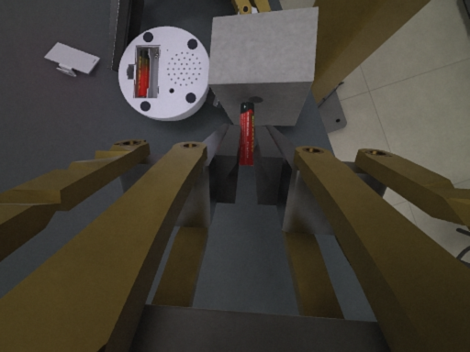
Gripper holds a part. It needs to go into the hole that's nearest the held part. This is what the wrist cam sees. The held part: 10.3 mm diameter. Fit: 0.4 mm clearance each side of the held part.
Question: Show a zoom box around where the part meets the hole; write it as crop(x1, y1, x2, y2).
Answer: crop(190, 60, 290, 160)
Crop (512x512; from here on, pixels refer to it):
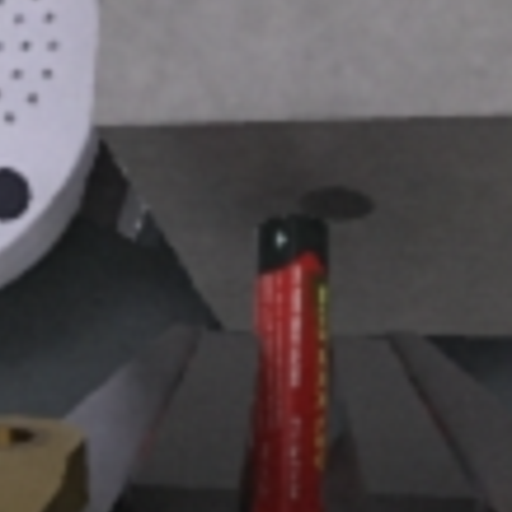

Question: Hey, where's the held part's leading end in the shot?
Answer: (292, 219)

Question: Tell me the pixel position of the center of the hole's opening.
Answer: (335, 204)

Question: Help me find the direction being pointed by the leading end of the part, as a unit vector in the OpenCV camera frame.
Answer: [0.01, -1.00, -0.02]

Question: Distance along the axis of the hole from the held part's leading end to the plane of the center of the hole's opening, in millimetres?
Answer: 6 mm

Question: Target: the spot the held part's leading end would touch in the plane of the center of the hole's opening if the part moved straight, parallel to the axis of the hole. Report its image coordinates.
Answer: (295, 178)

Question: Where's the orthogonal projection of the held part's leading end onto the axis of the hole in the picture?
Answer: (332, 244)

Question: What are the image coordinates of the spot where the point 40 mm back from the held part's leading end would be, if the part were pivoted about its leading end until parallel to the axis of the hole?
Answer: (271, 505)

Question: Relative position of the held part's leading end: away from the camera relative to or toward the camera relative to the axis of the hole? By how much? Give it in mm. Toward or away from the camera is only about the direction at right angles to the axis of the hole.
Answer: toward, 8 mm

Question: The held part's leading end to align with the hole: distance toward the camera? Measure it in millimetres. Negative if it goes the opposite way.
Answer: -8

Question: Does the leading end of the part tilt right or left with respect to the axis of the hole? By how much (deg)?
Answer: left, 3.3°

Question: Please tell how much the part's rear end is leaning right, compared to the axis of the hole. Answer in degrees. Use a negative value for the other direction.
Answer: +3.3

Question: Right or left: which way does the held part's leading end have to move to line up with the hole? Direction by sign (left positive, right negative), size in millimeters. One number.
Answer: -6

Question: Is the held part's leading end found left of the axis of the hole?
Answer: yes
